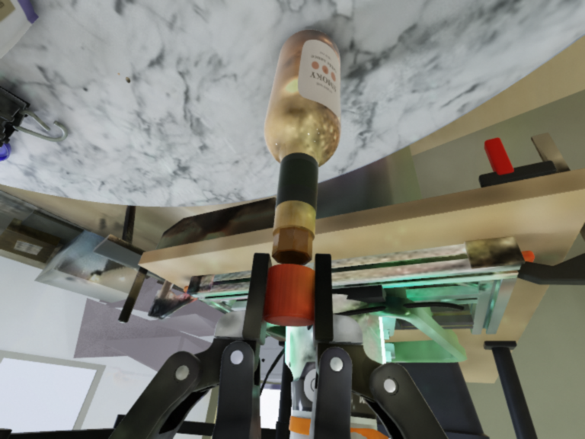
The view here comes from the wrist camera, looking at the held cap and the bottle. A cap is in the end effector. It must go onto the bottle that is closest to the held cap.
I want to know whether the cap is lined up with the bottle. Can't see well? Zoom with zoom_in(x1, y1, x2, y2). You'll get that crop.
zoom_in(230, 210, 350, 330)
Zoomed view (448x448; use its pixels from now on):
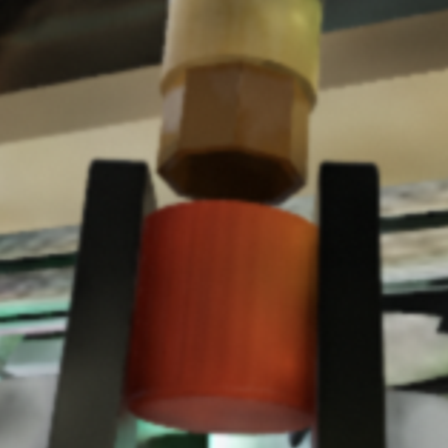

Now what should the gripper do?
Move the cap 0.8 mm to the left and 2.1 mm nearer to the camera. Then slide it straight on.

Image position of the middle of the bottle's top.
[232, 178]

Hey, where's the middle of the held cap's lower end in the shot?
[234, 236]

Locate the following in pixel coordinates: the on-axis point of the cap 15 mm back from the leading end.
[225, 359]

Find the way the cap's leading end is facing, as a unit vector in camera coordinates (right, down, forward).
[0.07, -0.85, 0.53]

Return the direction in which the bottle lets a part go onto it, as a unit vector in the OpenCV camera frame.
[0.07, -0.83, 0.55]

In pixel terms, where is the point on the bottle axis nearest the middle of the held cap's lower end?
[227, 228]

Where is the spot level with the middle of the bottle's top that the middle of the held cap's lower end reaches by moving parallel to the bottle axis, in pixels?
[238, 186]
